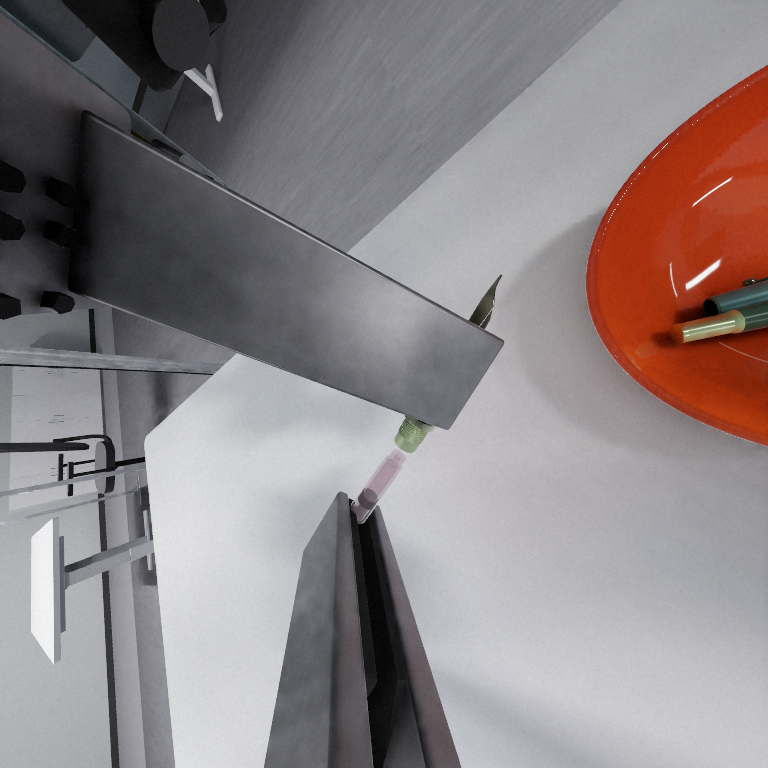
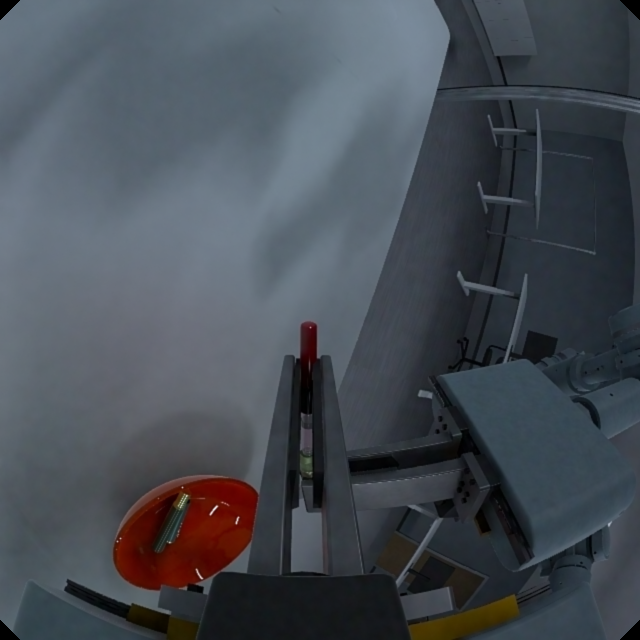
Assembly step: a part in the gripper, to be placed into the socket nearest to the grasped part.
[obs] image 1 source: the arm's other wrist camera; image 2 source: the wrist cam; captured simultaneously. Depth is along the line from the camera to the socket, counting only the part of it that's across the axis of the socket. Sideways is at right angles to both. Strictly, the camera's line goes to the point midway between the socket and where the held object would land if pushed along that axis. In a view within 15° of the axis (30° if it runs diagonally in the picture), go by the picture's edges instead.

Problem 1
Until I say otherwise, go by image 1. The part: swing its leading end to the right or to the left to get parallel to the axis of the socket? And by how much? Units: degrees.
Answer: Left, 4°
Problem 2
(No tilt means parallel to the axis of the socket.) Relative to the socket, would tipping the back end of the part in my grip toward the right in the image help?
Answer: Yes
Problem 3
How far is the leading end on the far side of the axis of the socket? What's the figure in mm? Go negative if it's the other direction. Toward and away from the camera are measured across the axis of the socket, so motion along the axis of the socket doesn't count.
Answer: -2
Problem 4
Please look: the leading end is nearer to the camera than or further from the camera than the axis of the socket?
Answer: Nearer
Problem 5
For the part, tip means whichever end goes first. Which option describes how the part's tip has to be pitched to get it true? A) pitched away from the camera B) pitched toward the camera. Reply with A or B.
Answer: B
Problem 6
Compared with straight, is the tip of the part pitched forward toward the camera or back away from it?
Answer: The tip is pitched back away from the camera.
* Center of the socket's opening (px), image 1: (404, 445)
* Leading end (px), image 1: (399, 454)
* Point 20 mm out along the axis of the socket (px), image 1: (379, 487)
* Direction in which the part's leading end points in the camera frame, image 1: [0.52, -0.82, -0.24]
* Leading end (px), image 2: (308, 451)
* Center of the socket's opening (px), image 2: (307, 452)
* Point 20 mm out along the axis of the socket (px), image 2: (303, 424)
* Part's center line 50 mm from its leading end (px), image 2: (308, 370)
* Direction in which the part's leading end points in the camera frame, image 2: [-0.02, 0.91, 0.41]
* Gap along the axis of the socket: 3 mm
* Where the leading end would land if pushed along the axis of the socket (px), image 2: (308, 455)
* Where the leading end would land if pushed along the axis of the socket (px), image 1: (403, 448)
